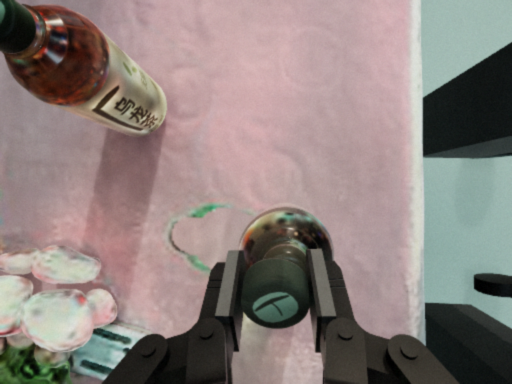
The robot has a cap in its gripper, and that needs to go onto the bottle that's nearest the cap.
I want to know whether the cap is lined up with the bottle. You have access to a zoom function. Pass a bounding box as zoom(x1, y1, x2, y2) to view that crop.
zoom(210, 220, 330, 340)
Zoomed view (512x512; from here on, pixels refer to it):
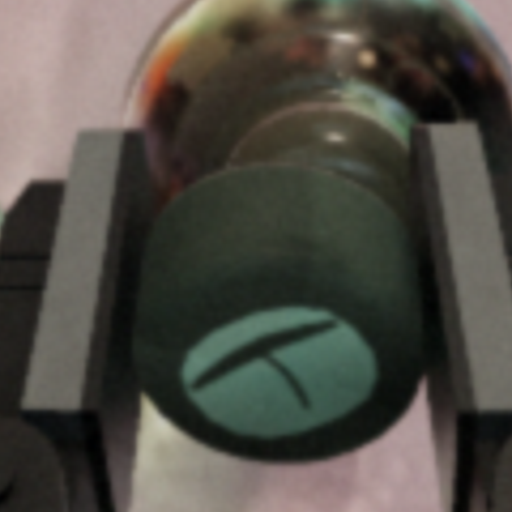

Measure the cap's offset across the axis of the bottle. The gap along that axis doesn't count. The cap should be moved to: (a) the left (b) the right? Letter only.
b

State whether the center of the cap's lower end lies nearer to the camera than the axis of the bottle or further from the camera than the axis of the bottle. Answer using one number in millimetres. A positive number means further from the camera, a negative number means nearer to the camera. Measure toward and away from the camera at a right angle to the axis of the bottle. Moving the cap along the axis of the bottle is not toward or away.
0

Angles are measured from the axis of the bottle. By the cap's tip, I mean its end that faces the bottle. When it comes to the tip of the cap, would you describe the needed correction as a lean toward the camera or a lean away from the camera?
Away

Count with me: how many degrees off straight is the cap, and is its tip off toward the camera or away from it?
27 degrees, toward the camera.
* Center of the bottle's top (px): (323, 228)
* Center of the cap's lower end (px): (279, 260)
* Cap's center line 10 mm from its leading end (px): (280, 332)
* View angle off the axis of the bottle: 15°
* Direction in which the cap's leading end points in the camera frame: [0.05, -0.47, 0.88]
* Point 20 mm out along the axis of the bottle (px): (330, 281)
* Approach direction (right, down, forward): [0.07, -0.01, 1.00]
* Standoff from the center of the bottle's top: 13 mm
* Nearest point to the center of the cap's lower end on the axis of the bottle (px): (327, 262)
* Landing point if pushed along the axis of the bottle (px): (280, 227)
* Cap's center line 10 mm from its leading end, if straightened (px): (279, 290)
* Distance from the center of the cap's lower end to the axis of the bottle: 5 mm
